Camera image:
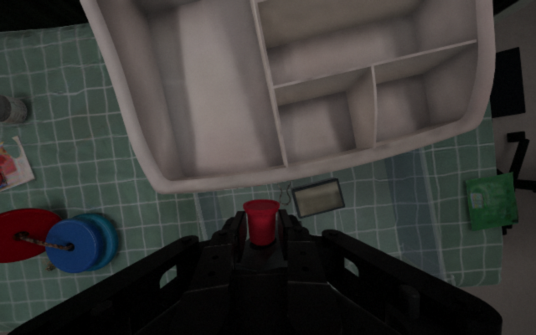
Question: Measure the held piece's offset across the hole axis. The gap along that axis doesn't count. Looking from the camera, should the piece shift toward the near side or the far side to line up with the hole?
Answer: Far side
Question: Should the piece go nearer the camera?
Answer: No
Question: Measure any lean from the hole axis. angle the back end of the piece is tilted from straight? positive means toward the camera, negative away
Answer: +3°
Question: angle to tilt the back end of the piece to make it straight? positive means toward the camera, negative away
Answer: -3°
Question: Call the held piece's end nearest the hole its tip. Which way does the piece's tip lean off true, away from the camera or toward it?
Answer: Away
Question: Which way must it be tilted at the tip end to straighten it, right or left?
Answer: right
